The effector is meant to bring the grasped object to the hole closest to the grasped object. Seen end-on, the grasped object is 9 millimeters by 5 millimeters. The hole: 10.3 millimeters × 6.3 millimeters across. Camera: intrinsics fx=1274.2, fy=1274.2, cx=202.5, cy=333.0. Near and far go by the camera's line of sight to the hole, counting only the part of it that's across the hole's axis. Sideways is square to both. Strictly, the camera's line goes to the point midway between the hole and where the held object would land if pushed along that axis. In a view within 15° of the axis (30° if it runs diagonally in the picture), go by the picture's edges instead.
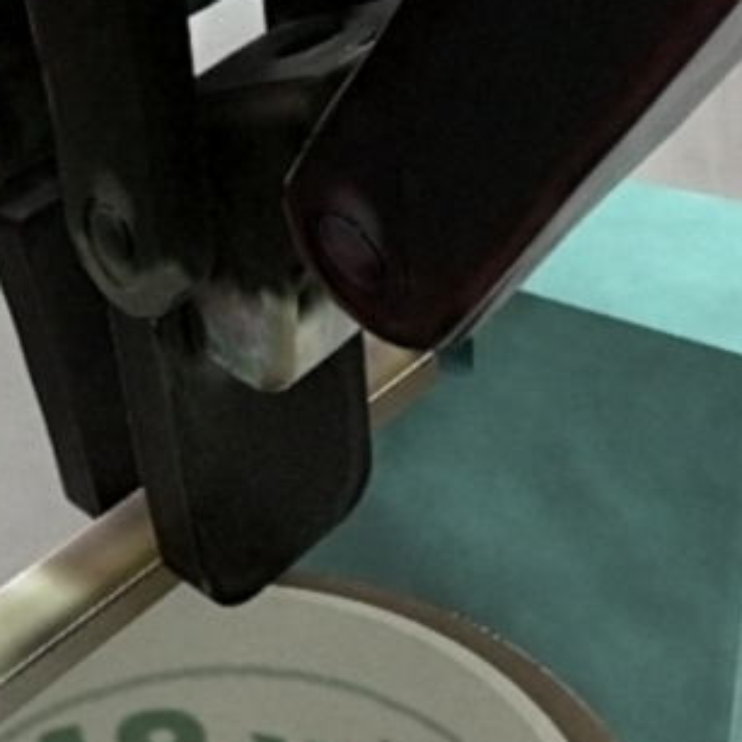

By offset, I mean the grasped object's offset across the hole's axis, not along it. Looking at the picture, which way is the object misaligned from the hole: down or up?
Up

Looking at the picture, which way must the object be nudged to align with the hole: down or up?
Down

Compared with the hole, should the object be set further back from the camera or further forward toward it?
Further back

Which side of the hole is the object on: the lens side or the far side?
the lens side

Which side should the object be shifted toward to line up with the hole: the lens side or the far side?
the far side

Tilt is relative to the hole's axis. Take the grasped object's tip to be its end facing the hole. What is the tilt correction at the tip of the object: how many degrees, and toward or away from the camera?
6° away from the camera

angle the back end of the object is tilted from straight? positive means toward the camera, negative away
-6°

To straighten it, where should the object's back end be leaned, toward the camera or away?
It should be leaned toward the camera.

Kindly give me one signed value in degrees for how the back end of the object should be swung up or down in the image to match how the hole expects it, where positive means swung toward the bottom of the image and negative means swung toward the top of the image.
-5°

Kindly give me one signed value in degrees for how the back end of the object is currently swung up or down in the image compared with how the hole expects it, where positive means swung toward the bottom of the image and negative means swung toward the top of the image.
+5°

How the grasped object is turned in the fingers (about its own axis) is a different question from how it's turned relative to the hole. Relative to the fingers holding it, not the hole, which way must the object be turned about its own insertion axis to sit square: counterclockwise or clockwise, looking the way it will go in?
Counterclockwise

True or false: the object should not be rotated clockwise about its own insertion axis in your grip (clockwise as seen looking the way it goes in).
True

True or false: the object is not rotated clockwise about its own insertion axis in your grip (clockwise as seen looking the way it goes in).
False

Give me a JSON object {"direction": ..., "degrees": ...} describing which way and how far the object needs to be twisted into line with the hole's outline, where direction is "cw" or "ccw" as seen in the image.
{"direction": "ccw", "degrees": 11}

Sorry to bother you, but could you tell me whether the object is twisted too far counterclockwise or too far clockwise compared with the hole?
Clockwise

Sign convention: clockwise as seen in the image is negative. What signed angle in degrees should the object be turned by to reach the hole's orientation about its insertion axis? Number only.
11
